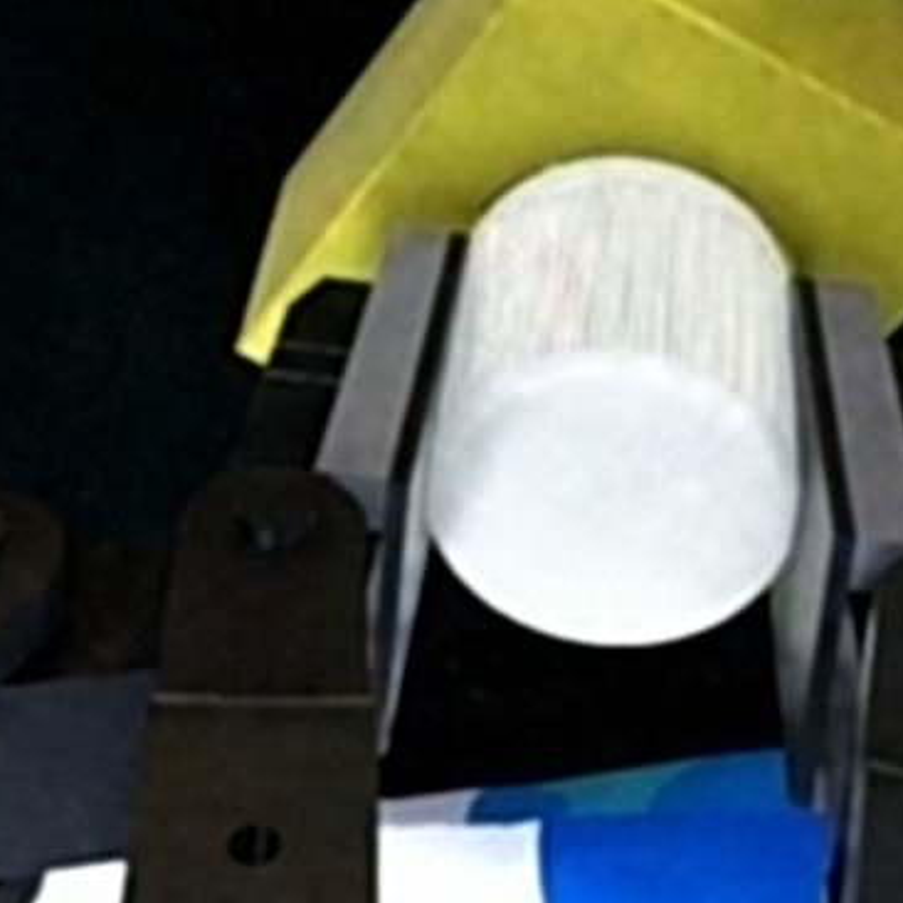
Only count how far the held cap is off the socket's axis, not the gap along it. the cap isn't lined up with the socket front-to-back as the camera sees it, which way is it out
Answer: forward, toward the camera
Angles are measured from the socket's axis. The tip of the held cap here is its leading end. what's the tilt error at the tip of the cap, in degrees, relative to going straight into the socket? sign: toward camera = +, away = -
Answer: -6°
